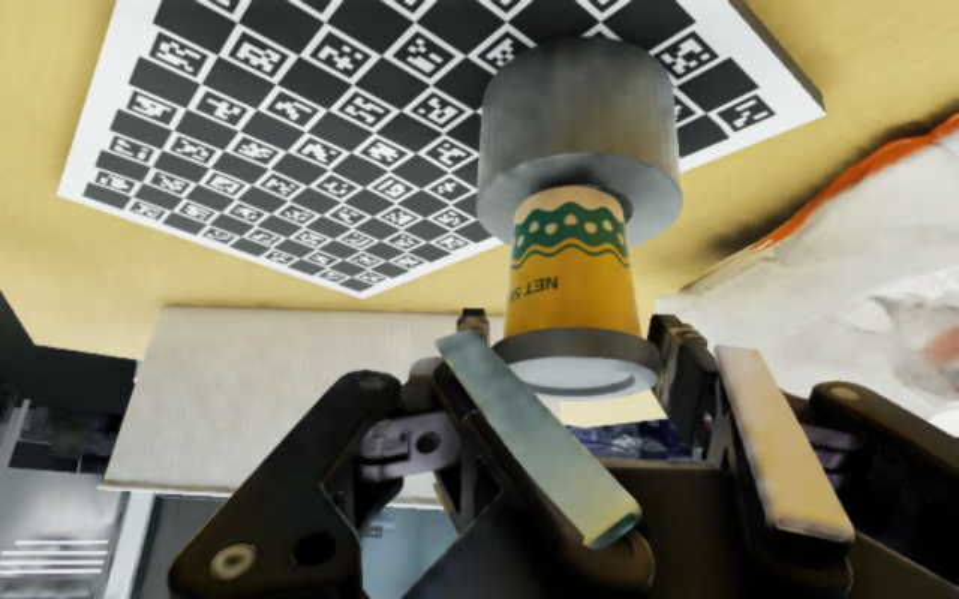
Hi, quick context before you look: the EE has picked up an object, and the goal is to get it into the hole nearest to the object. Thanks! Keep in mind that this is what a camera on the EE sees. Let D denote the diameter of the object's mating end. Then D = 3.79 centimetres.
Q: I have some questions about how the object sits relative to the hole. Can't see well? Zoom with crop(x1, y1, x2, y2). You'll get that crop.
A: crop(380, 70, 740, 430)
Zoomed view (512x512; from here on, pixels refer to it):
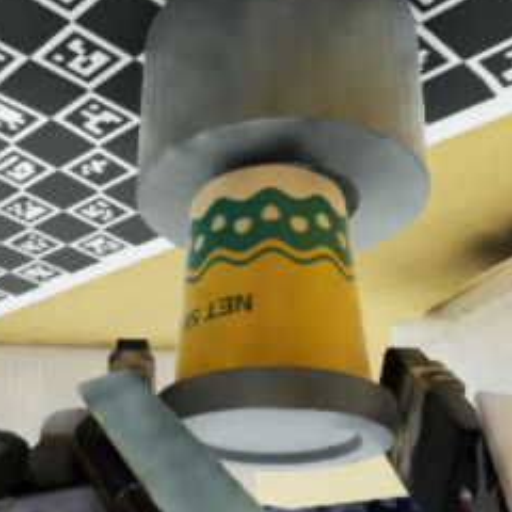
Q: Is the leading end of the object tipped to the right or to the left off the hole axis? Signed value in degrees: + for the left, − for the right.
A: 1
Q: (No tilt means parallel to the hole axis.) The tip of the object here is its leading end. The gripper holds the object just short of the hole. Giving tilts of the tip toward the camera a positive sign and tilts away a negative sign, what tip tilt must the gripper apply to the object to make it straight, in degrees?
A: +3°
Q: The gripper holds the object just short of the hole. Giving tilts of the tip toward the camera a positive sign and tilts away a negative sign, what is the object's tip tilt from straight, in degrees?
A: -3°
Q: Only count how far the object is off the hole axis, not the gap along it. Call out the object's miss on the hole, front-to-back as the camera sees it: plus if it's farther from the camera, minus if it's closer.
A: -9.5 mm
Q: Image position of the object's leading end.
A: [266, 208]
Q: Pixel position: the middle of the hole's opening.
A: [278, 205]
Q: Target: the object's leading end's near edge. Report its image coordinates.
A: [265, 163]
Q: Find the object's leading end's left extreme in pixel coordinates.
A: [191, 212]
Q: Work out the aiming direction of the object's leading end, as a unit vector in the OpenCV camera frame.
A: [0.04, -0.91, 0.40]
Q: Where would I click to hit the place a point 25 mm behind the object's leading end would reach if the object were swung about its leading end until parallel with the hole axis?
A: [267, 307]
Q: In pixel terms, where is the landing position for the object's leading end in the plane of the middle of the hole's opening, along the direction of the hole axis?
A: [266, 186]
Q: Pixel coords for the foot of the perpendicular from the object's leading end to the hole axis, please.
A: [278, 227]
